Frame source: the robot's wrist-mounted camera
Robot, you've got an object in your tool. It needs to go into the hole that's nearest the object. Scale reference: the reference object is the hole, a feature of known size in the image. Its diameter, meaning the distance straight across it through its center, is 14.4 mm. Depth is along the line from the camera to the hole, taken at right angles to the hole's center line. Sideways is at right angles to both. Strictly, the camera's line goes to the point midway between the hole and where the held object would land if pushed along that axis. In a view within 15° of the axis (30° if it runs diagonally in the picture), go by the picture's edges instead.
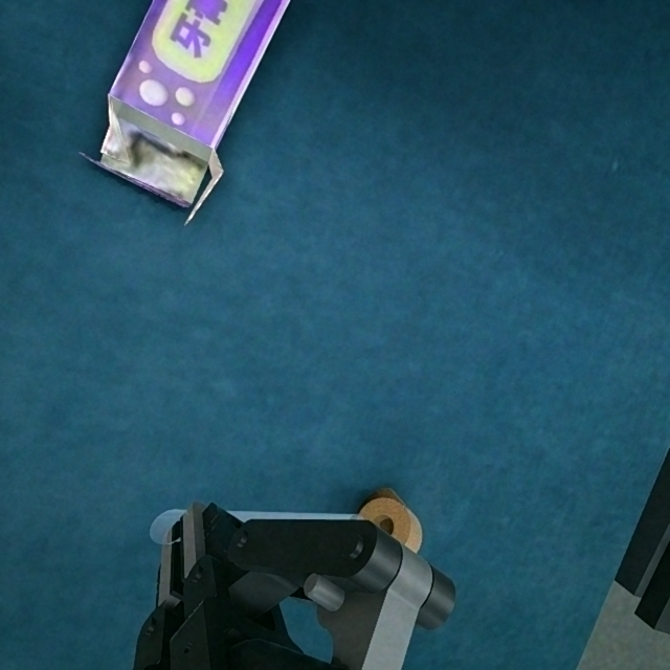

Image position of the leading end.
(356, 523)
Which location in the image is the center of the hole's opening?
(382, 526)
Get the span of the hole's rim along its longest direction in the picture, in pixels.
25 px
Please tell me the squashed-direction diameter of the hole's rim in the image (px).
23 px
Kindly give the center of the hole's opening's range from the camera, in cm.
36.6 cm
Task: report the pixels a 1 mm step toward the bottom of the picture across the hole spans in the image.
1.7
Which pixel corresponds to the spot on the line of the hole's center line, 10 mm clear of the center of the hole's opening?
(377, 523)
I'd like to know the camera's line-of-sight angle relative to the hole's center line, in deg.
20.2°
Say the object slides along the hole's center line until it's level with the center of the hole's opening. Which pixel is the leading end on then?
(360, 525)
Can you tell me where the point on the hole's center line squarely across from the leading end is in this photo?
(379, 525)
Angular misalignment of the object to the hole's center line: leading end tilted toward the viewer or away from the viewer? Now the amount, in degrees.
away, 5.1°
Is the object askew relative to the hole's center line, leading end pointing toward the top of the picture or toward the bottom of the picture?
up
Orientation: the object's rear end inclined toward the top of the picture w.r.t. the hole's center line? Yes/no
no
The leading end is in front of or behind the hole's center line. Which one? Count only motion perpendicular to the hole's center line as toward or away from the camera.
behind
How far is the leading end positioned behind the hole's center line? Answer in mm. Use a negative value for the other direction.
13
